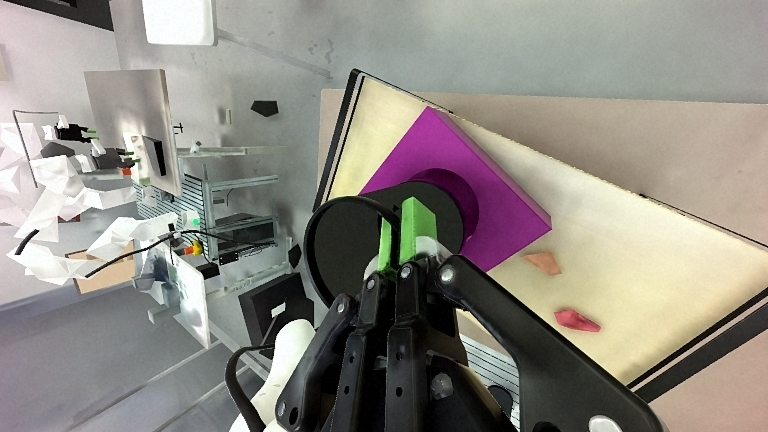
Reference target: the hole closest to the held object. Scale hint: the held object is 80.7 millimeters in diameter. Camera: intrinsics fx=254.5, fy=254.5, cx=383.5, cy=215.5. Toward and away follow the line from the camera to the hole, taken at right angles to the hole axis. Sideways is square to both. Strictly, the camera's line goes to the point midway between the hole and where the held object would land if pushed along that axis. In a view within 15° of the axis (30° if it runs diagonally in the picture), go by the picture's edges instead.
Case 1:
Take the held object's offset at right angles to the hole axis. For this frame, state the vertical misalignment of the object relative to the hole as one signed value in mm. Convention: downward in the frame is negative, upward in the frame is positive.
-5.0 mm
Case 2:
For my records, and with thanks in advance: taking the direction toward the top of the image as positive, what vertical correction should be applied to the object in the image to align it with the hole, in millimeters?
+5.0 mm
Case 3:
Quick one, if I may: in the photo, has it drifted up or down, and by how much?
Down, 5.0 mm
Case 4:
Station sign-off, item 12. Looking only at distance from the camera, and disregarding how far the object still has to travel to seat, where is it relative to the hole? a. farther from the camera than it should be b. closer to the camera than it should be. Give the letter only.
a
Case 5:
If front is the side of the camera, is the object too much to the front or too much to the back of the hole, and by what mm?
Too much to the back, 5.1 mm.
